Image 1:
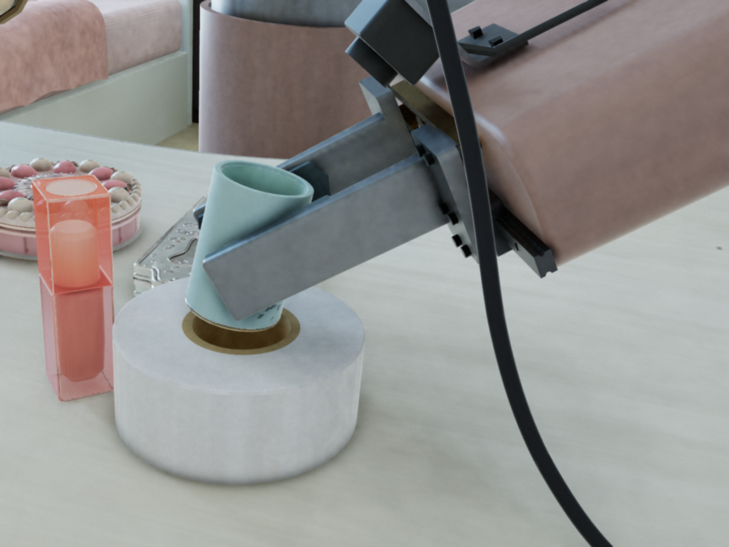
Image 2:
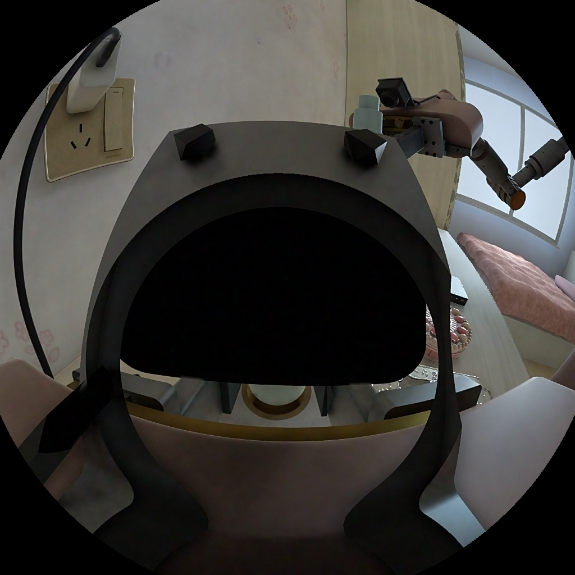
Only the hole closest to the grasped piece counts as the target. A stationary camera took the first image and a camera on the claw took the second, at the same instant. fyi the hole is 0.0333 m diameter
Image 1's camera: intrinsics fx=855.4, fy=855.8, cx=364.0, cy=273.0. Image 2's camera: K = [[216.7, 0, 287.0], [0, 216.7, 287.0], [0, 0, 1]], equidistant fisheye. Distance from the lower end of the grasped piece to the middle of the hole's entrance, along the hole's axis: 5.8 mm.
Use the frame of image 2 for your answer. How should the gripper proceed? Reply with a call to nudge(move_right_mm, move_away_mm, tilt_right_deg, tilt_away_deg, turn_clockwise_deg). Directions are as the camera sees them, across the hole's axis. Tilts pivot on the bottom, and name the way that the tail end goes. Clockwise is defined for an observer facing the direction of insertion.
nudge(-0.5, -3.2, 0, 11, 0)
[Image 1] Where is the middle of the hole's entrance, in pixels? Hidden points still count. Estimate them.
[241, 324]
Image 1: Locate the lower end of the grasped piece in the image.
[232, 309]
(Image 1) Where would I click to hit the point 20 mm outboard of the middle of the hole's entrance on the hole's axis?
[243, 271]
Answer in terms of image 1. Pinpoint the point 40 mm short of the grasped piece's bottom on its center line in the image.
[259, 200]
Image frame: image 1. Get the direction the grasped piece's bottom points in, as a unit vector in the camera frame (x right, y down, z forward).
[-0.27, 0.89, 0.36]
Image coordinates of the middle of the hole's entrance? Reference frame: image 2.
[276, 388]
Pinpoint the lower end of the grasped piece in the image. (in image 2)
[277, 379]
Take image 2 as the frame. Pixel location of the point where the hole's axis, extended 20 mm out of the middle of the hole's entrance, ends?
[276, 369]
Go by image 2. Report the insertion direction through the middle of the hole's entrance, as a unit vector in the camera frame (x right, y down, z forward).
[-0.04, 0.84, 0.54]
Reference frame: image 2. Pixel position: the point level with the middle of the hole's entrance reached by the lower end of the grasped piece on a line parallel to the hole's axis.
[277, 384]
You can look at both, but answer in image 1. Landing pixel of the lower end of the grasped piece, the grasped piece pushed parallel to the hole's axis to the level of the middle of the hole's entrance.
[232, 324]
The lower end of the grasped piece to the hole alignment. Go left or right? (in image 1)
Right
